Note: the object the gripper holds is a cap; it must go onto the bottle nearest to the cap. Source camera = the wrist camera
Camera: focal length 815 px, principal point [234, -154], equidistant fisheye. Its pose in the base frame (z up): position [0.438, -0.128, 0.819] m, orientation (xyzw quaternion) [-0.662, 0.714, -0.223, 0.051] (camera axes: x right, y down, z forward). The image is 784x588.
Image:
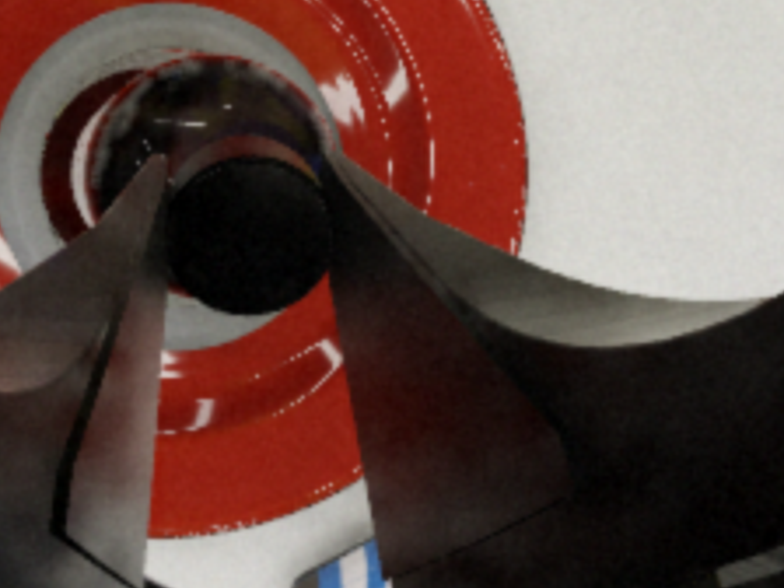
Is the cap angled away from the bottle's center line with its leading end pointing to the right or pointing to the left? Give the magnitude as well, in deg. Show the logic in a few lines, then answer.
Leading end at [244, 208]
20 mm back along its center line: [251, 237]
If it were straight, that would be at [275, 213]
The difference has a component of 22.8 px to the left
At about 6.47 px/mm, that's 22.8 / 6.47 = 3.5 mm
Its back end leans asin(3.5 / 20) = 10° that way, so its leading end points to the right
Answer: right, 10 deg

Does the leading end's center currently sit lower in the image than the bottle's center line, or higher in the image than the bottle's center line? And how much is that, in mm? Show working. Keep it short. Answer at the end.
Leading end at [244, 208], bottle at [254, 178]
Gap along the axis ≈ 8.0 mm
Pushed straight on, it lands at [234, 207]
Its miss has a component of 28.3 px toward the bottom of the picture
Scale that way ≈ 5.3 px/mm
Offset = 28.3 / 5.3 = 5.3 mm
Answer: lower, 5.3 mm

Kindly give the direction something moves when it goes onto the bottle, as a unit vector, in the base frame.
[0.00, 0.00, -1.00]

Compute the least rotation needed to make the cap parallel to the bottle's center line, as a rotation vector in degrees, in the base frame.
[11, 10, 0]

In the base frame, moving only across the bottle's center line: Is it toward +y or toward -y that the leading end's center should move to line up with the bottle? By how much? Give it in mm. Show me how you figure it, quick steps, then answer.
Move to the right ≈ 3.9 mm, along [-0.12, -0.99, 0.00]
Move toward the bottom of the picture ≈ -5.3 mm, along [-0.99, 0.12, 0.00]
y: 3.9 × -0.99 + -5.3 × 0.12 = -4.5 mm
Answer: -y, 4.5 mm

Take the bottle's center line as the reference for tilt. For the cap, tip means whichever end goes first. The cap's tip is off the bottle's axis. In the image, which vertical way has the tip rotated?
Up

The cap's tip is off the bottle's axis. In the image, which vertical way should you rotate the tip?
Down

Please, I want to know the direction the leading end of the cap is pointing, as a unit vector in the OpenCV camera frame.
[-0.04, 0.22, 0.98]

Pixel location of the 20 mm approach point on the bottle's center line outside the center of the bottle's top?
[285, 178]

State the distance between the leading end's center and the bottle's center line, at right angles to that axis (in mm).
6.6 mm
